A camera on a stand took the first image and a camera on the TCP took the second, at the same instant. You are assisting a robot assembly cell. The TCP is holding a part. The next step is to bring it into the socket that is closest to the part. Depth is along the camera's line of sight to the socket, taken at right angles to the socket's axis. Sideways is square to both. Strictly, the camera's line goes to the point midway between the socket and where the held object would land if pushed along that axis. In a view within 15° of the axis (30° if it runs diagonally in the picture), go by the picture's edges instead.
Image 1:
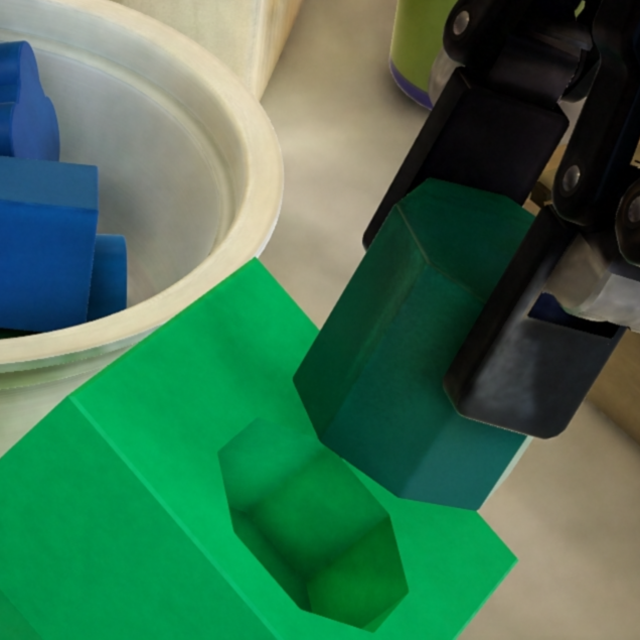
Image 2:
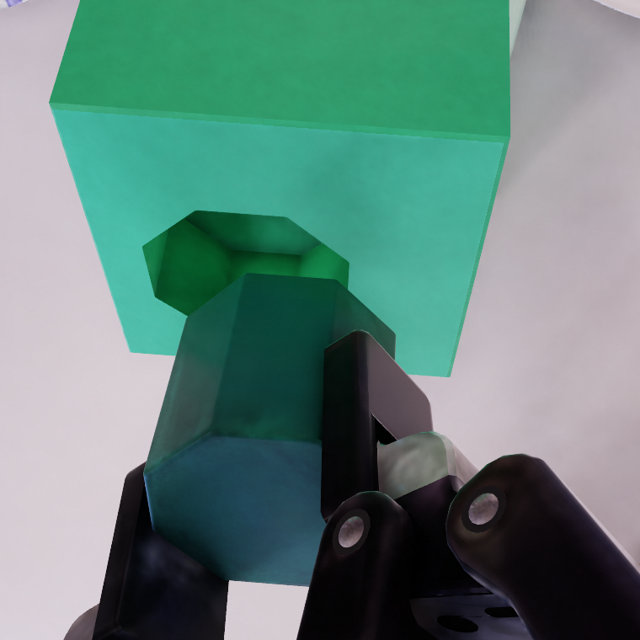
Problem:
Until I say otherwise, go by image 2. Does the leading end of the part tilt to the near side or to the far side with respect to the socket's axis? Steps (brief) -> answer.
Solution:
If it were straight, the part would be seen about 58° from end-on
It's seen about 42° from end-on
Its tail end leans 58 - 42 = 16° to the near side, so its leading end points to the far side
=> far side
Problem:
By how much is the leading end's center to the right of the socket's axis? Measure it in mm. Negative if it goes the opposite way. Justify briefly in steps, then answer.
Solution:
Leading end at (290, 356), socket at (248, 280)
Gap along the axis ≈ 18.9 mm
Pushed straight in, it lands at (300, 276)
Its miss has a component of 51.3 px right
Scale that way ≈ 4.99 px/mm
Offset = 51.3 / 4.99 = 10.3 mm
=> 10.3
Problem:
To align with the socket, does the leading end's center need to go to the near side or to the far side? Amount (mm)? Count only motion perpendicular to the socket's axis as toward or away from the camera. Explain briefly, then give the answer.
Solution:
Image 2: leading end at (290, 356), socket at (248, 280)
Image 1: leading end at (400, 428), socket at (314, 522)
Let g be the gap along the axis, d the offset away from image 2's camera, and s the offset to the right in image 2
s ≈ 10.3 mm
In image 2 it looks 12.9 mm out along the axis: 0.81 g + 0.59 d - 0.02 s = 12.9
In image 1 it looks -3.2 mm across the axis (down is positive): 1.0 d + 0.06 s = -3.2
Solving: g = 19.0 mm, d = -3.8 mm
=> 3.8 mm to the far side
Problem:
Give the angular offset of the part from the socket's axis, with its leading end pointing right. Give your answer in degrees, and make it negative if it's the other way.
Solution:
2
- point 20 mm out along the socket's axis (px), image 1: (391, 459)
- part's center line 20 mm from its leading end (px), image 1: (454, 341)
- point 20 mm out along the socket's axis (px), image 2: (235, 364)
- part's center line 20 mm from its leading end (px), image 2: (279, 432)
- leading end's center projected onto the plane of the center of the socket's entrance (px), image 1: (328, 487)
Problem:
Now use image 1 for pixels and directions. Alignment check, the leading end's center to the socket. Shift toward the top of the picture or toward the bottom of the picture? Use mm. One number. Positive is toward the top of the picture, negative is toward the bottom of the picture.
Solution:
-3.1
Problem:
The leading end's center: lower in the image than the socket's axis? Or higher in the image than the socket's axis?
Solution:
higher
